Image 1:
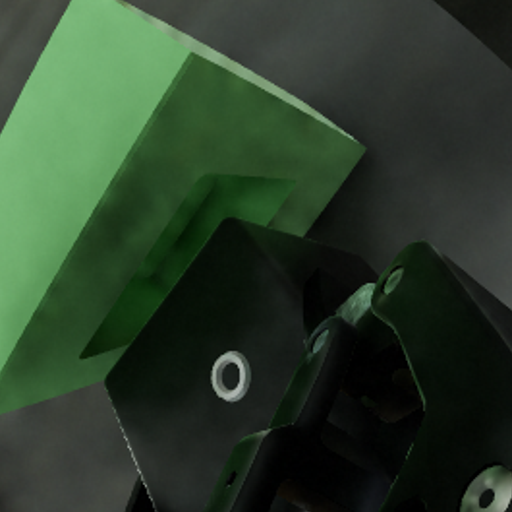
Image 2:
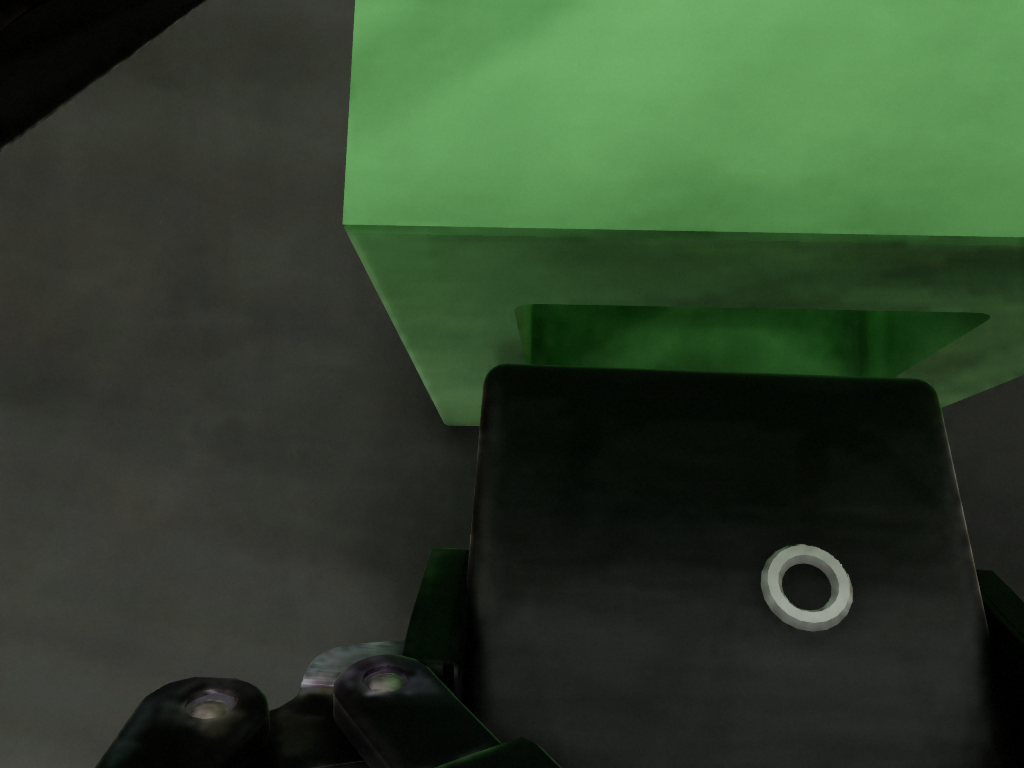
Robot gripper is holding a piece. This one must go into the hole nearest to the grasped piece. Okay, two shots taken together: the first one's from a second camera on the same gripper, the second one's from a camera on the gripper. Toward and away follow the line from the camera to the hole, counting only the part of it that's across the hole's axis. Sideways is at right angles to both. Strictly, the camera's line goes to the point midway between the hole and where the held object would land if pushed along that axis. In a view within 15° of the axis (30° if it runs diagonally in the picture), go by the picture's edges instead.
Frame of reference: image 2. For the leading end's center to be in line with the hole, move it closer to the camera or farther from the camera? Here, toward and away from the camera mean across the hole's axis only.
Closer
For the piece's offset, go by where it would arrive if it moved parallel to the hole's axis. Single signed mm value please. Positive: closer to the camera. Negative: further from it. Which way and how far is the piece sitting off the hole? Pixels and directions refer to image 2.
-4
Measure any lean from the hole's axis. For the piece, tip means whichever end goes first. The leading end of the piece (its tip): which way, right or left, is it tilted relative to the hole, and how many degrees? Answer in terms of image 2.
Left, 3°
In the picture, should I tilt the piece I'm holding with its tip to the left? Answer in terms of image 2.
No
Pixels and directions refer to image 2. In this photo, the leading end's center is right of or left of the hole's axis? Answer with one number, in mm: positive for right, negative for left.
-6
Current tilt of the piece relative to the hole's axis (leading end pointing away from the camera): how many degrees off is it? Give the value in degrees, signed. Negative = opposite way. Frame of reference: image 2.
+23
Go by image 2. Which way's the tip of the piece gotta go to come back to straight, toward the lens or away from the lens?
Toward
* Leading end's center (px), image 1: (236, 314)
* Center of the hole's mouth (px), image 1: (197, 264)
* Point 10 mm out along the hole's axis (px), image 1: (217, 283)
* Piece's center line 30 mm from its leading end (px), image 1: (280, 380)
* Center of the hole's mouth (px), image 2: (720, 358)
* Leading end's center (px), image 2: (688, 469)
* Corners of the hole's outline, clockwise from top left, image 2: (516, 303), (1017, 313), (861, 395), (518, 388)
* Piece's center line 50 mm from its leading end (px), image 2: (705, 737)
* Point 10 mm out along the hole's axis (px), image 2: (721, 410)
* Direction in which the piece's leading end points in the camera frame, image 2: [0.04, -0.83, 0.56]
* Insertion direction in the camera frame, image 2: [0.02, -0.98, 0.19]
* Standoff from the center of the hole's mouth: 21 mm
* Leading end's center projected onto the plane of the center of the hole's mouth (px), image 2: (687, 363)
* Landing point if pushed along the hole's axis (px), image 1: (196, 275)
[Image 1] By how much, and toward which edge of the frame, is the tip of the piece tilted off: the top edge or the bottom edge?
10° toward the top edge
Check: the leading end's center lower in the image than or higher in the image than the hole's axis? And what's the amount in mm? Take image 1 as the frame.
Lower, 3 mm
